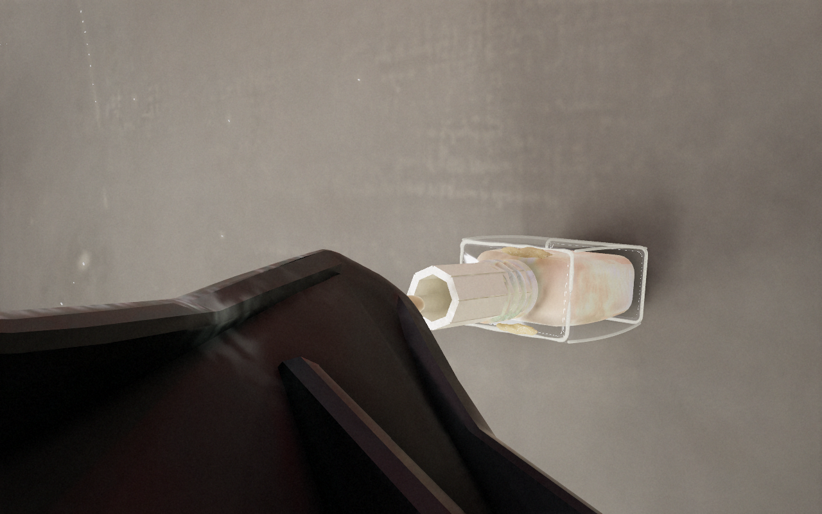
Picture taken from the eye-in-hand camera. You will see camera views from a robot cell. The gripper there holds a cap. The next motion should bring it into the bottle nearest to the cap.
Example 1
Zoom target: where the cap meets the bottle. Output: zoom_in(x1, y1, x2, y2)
zoom_in(380, 240, 480, 340)
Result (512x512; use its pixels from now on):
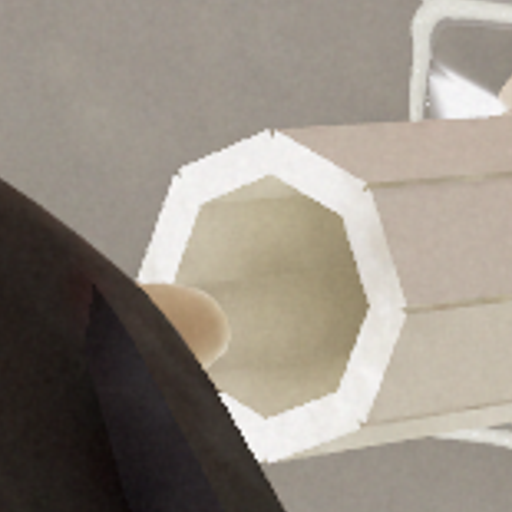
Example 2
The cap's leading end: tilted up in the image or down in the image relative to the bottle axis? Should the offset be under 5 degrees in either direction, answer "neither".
up
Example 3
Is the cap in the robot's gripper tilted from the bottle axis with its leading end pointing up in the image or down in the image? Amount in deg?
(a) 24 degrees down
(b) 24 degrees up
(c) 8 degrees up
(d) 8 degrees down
c
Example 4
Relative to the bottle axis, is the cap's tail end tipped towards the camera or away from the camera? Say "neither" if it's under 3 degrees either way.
towards
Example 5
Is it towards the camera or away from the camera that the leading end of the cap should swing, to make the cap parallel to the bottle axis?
towards
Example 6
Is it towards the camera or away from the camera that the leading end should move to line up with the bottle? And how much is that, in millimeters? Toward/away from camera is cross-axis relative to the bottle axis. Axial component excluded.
away, 1 mm
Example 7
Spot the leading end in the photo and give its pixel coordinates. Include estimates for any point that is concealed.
[186, 313]
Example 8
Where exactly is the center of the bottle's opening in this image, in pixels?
[269, 296]
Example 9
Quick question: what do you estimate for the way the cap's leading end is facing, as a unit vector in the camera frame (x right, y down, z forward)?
[0.31, -0.13, 0.94]
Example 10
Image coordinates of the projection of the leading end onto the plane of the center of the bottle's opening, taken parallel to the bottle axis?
[282, 302]
